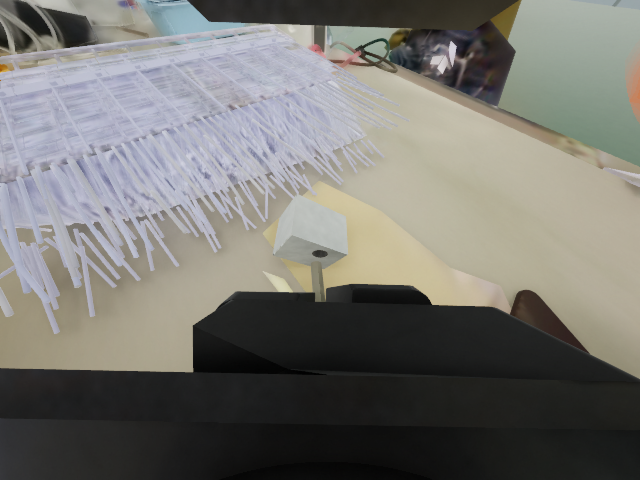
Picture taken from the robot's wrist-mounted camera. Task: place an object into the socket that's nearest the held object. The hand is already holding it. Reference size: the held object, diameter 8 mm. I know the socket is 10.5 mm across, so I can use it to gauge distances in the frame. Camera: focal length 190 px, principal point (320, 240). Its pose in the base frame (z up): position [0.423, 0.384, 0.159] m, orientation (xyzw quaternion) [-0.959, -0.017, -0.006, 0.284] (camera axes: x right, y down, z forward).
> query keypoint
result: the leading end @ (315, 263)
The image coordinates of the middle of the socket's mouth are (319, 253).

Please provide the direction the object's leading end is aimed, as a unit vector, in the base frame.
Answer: [-0.12, 0.99, 0.01]
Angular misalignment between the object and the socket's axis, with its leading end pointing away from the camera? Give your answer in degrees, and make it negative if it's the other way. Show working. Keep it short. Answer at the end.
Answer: Leading end at (315, 263)
20 mm back along its center line: (318, 290)
If it were straight, that would be at (314, 290)
The difference has a component of 0.1 px away from the camera
At about 0.48 px/mm, that's 0.1 / 0.48 = 0.2 mm
Its back end leans asin(0.2 / 20) = 1° that way, so its leading end points toward the camera
=> -1
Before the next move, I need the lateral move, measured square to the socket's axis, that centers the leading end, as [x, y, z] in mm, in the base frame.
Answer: [2.6, 0.0, -2.9]
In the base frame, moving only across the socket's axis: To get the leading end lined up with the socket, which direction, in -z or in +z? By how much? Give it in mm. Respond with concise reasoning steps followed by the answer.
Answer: Move right ≈ 2.6 mm, along [1.00, 0.00, -0.01]
Move away from the camera ≈ 2.9 mm, along [-0.01, 0.00, -1.00]
z: 2.6 × -0.01 + 2.9 × -1.0 = -2.9 mm
=> 2.9 mm -z
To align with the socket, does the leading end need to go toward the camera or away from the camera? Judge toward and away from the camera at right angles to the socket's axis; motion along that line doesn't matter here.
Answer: away
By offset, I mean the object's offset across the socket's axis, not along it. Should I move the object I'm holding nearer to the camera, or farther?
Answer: I should move it farther.
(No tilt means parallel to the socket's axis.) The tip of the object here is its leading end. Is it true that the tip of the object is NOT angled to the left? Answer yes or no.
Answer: no
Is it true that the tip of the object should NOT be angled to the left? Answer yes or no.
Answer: yes
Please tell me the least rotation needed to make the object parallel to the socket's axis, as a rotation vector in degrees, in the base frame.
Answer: [0, 0, -7]
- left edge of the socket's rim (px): (313, 253)
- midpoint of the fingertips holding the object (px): (320, 300)
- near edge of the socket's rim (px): (320, 250)
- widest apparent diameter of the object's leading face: 11 px
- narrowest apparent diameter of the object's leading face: 5 px
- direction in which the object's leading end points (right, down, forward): [-0.09, -0.84, 0.54]
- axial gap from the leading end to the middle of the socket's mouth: 9.6 mm
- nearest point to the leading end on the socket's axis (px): (319, 265)
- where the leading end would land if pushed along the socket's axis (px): (316, 252)
